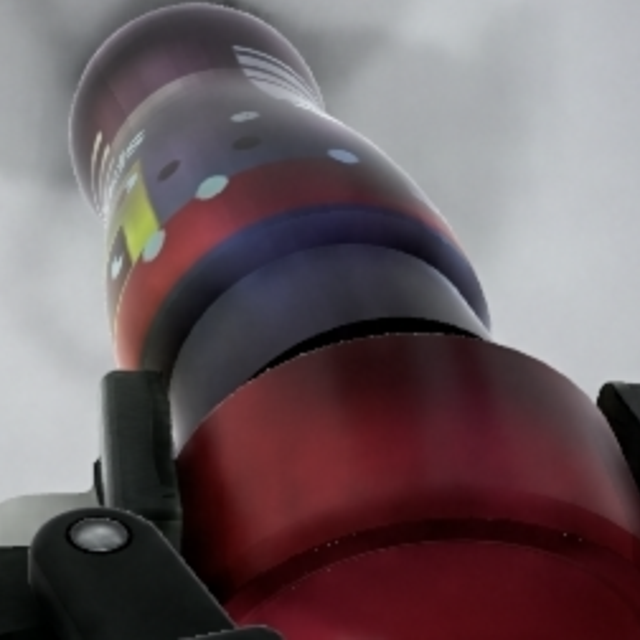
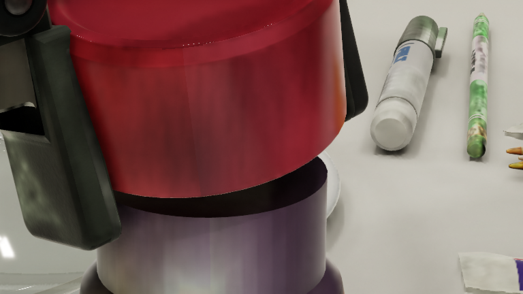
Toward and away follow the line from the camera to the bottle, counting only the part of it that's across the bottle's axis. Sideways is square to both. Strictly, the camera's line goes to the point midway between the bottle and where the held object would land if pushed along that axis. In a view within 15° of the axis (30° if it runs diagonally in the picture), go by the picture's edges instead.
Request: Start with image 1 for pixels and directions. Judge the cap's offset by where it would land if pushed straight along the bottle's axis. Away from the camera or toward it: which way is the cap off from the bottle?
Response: toward

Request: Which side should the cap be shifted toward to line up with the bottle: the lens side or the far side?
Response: the far side

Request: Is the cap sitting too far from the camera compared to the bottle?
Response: No

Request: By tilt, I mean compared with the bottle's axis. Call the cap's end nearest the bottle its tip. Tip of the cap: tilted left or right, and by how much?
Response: Right by 11°

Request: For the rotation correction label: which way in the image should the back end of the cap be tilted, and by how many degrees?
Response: Right, 11°

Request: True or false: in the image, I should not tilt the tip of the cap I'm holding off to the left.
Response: False
